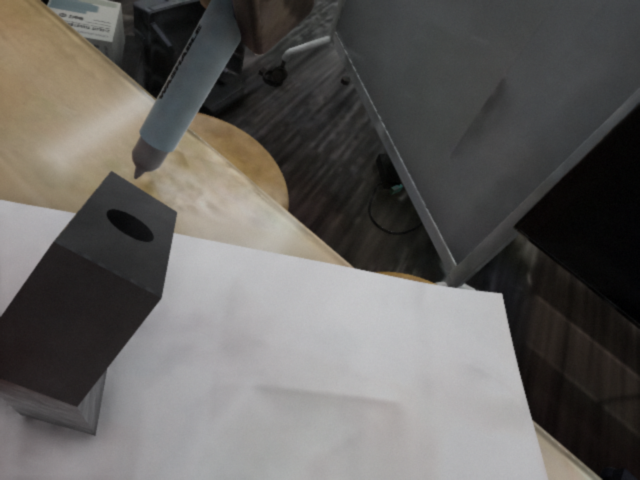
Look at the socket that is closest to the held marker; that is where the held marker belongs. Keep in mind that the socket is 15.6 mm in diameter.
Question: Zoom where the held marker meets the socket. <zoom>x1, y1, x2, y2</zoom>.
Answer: <zoom>40, 20, 290, 270</zoom>
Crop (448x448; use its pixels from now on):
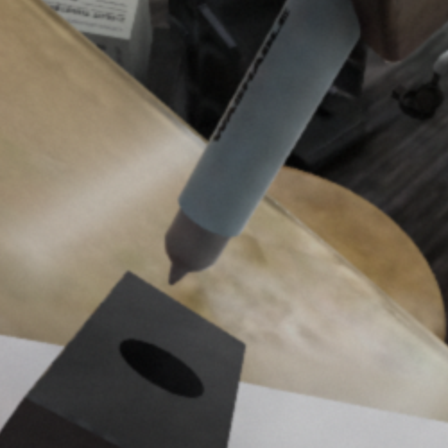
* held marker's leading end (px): (170, 283)
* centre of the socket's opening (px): (162, 368)
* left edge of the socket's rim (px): (120, 342)
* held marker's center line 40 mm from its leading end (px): (289, 79)
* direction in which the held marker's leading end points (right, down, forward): [-0.61, 0.68, 0.42]
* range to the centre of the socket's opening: 14.6 cm
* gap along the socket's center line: 13.6 mm
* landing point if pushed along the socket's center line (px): (125, 346)

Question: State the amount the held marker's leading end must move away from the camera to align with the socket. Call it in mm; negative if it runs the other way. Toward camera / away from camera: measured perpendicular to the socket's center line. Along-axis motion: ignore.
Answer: 0.4

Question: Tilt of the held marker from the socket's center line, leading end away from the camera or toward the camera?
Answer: away

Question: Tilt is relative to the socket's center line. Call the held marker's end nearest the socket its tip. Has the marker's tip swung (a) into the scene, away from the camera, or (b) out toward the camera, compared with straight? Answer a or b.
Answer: a
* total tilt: 15.4°
